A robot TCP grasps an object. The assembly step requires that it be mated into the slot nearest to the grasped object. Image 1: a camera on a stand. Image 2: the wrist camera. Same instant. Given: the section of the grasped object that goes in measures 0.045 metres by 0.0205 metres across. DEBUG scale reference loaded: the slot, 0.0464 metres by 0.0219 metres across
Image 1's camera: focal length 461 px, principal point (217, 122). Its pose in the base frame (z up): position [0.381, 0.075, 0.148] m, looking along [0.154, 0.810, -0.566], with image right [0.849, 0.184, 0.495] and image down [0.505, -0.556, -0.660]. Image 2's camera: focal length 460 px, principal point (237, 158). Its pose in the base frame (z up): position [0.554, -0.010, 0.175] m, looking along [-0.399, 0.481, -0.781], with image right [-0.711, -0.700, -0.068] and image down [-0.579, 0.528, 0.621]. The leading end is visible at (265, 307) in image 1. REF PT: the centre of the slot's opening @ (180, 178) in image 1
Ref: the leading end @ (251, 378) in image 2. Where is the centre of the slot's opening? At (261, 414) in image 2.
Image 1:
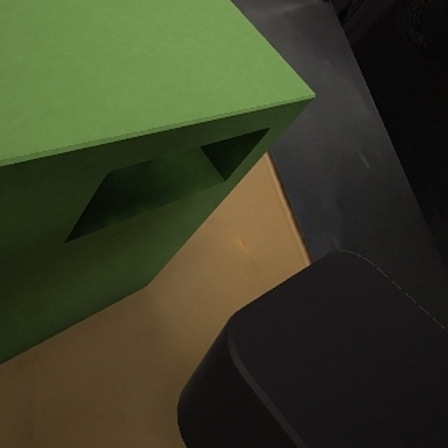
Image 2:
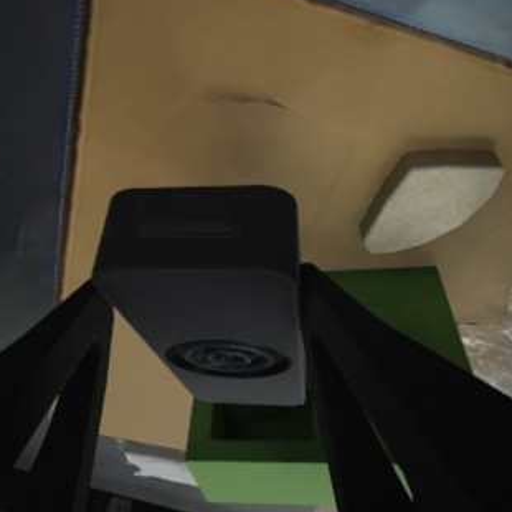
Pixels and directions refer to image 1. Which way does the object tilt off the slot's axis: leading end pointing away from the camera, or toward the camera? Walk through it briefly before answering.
If it were straight, the object would be seen about 90° from end-on
It's seen about 79° from end-on
Its back end leans 90 - 79 = 11° toward the camera, so its leading end points away from the camera
Answer: away
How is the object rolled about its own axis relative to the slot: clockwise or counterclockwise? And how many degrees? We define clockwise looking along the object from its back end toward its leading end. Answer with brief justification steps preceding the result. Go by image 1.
Across its leading end, its midline runs from (244, 340) to (288, 272)
Matched to the slot, that would run from (245, 339) to (287, 272)
So it's rolled about 2° clockwise
Answer: clockwise, 2°
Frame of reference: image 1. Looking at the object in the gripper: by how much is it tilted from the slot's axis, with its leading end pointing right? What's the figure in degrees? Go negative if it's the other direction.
-8
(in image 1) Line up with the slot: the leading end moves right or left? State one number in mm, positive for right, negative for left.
0.9
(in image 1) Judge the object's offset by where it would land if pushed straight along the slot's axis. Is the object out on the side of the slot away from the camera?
Yes
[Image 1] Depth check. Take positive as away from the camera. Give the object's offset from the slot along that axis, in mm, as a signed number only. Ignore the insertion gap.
+1.4
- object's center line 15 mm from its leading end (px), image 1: (326, 375)
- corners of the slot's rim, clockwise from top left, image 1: (106, 172), (272, 126), (225, 181), (64, 243)
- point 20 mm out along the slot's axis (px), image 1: (236, 259)
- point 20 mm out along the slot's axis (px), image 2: (255, 393)
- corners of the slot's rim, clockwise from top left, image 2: (214, 390), (311, 389), (314, 440), (208, 440)
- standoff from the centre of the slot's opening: 30.0 mm
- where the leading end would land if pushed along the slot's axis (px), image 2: (260, 410)
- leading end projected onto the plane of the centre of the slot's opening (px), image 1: (178, 182)
